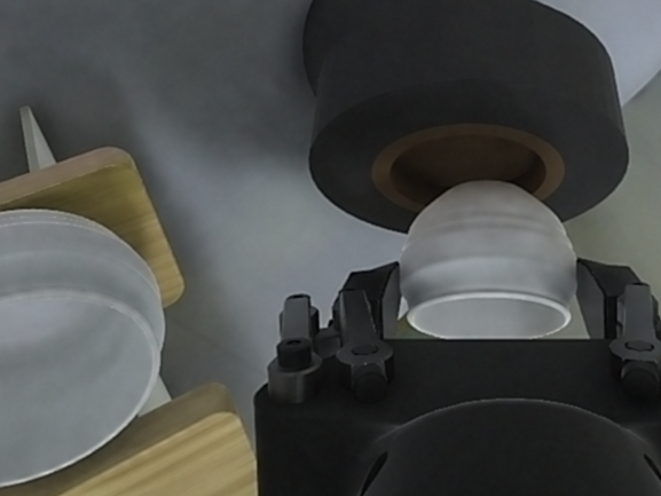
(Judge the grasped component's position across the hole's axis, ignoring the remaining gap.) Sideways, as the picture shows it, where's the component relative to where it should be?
Too far right

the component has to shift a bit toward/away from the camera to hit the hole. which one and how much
toward, 10.1 mm
